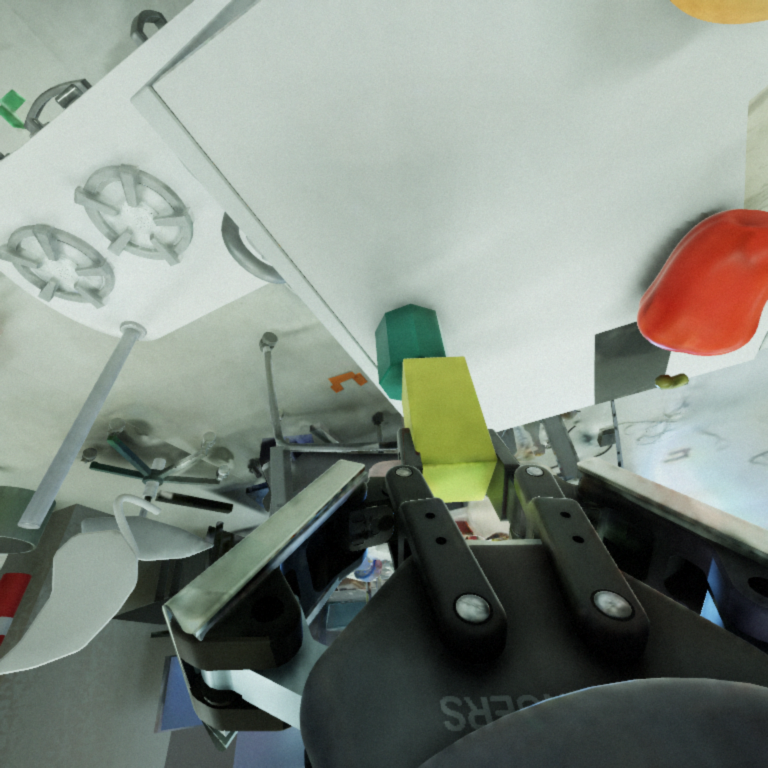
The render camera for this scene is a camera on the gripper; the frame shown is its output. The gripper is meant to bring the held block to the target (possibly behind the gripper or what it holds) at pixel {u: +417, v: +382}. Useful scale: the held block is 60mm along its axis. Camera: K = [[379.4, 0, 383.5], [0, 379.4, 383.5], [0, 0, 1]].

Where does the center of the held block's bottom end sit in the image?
(431, 379)

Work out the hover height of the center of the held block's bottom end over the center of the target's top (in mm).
4.1

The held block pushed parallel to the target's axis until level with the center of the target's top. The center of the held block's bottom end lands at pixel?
(430, 372)

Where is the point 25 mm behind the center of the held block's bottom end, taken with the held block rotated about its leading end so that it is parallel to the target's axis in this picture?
(439, 421)

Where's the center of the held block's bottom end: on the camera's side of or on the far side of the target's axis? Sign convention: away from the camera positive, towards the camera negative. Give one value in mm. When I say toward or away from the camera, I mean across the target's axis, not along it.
-5.8

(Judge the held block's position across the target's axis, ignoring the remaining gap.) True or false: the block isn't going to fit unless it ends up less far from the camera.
False

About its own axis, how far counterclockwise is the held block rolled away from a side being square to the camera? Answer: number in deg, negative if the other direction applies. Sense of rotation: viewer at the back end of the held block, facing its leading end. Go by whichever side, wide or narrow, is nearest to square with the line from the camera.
-13

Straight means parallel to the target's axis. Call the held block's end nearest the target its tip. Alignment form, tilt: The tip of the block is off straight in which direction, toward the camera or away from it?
The tip is off straight by 8° away from the camera.

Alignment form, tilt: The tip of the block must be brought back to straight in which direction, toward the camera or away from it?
The tip must be brought back 8° toward the camera.

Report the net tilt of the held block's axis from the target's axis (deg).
8
